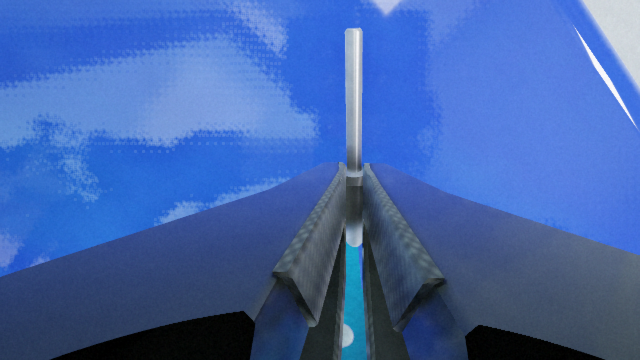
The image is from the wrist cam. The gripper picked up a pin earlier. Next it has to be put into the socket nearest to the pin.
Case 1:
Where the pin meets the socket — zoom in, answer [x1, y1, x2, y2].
[160, 50, 470, 360]
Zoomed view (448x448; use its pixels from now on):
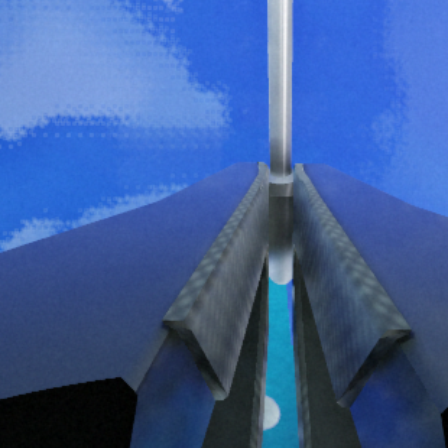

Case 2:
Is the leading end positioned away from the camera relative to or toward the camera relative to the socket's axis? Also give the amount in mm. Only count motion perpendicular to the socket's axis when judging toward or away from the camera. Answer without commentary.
away, 3 mm

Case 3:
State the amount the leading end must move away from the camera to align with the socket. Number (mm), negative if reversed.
-3

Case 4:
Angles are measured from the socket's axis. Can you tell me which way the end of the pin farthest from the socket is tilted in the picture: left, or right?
Left

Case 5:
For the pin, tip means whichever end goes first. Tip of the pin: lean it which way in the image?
Left
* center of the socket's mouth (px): (259, 411)
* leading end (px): (281, 280)
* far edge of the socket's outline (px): (262, 395)
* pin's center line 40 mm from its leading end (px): (280, 34)
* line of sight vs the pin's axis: 53.4°
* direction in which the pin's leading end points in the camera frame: [0.05, 0.90, 0.44]

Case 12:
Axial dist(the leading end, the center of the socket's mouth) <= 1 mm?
no
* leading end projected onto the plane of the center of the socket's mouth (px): (259, 396)
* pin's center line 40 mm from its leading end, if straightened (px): (326, 37)
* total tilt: 8.7°
